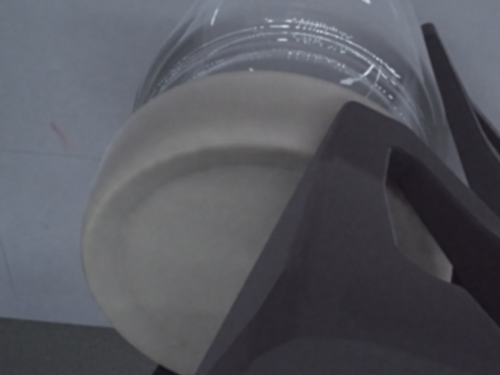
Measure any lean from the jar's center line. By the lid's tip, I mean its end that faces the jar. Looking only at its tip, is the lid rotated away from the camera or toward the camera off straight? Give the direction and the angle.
Toward the camera, 5°
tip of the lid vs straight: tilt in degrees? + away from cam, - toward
-5°
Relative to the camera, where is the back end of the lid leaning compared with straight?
Away from the camera
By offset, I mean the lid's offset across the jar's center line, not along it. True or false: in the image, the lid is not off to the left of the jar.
False
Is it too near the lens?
No
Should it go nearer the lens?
Yes
